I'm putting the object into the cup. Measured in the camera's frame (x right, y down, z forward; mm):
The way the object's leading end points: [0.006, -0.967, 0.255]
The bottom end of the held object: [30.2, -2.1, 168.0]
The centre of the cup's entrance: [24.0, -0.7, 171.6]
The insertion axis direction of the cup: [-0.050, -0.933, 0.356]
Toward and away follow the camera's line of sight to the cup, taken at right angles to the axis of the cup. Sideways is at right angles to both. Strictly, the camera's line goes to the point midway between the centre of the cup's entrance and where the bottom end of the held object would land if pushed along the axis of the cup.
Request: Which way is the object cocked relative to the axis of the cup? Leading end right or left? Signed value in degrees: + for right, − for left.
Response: +4
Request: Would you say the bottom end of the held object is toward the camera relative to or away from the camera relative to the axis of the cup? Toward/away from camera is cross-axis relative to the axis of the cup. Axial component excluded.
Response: Toward
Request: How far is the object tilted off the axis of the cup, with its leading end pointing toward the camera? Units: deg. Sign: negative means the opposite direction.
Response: +5
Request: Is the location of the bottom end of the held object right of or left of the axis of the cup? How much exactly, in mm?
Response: Right, 6.8 mm
